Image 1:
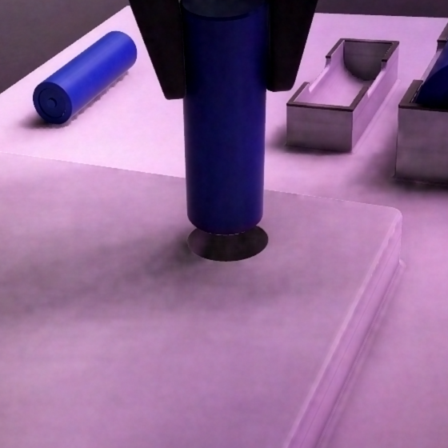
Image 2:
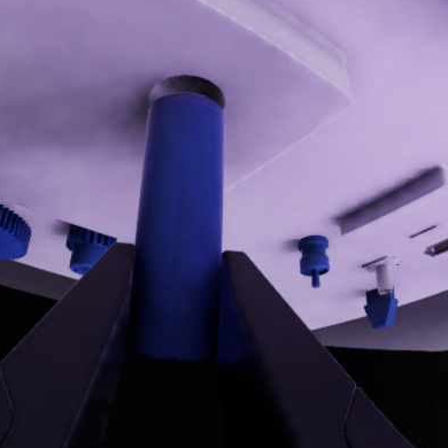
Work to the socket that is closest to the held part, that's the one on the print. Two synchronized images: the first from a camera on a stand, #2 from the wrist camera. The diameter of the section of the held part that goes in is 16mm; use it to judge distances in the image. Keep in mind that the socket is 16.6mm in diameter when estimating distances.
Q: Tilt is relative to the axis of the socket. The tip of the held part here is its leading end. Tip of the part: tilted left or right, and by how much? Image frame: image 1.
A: Left by 2°
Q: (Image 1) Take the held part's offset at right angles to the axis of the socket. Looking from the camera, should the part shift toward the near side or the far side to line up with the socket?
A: Near side
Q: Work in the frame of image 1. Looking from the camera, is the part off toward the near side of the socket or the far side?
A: Far side
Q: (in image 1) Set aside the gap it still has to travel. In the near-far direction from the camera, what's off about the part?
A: It's too far from the camera.
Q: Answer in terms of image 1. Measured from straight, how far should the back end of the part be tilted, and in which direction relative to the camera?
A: 8°, away from the camera
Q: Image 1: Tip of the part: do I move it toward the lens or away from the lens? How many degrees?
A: Toward the lens, 8°
